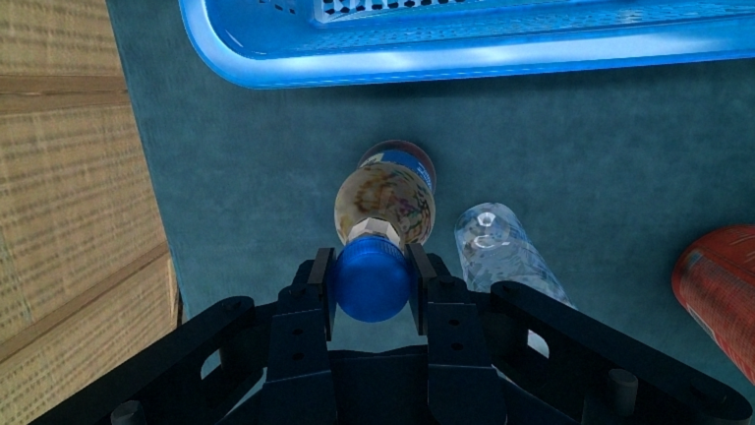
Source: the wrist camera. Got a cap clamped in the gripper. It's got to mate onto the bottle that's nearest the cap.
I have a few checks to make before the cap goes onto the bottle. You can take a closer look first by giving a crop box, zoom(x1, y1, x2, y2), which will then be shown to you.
zoom(300, 200, 420, 320)
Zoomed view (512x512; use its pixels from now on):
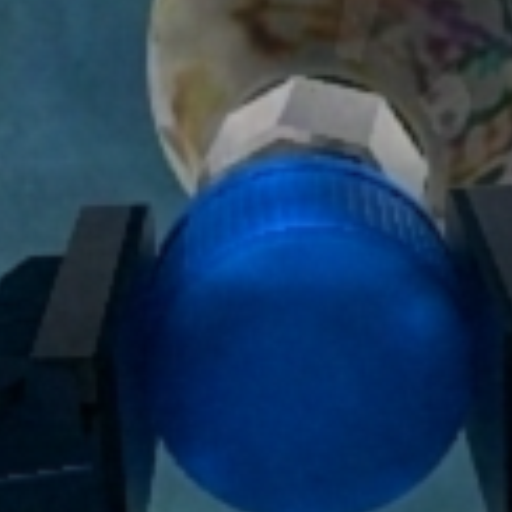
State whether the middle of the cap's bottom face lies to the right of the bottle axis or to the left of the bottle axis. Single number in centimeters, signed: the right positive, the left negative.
0.3
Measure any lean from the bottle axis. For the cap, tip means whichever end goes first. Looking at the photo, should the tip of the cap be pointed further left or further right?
It should be pointed further right.
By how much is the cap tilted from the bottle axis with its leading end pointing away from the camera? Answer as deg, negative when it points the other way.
8
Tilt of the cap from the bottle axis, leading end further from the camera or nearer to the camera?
further
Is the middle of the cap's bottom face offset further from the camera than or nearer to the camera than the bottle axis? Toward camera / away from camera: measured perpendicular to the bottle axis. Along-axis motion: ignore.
further
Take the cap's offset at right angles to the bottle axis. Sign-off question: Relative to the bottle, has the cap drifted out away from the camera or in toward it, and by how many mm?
Out away from the camera, 1 mm
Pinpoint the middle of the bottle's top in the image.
(299, 234)
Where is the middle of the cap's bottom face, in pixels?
(303, 301)
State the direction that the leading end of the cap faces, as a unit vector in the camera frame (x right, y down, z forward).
[-0.06, -0.24, 0.97]
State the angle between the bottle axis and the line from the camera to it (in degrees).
27°
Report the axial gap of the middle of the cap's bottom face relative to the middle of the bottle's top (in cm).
1.1 cm
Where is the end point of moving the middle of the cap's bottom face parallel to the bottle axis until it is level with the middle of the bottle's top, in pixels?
(319, 250)
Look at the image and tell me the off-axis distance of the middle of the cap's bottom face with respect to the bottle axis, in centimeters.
0.3 cm
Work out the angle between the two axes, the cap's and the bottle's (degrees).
12°
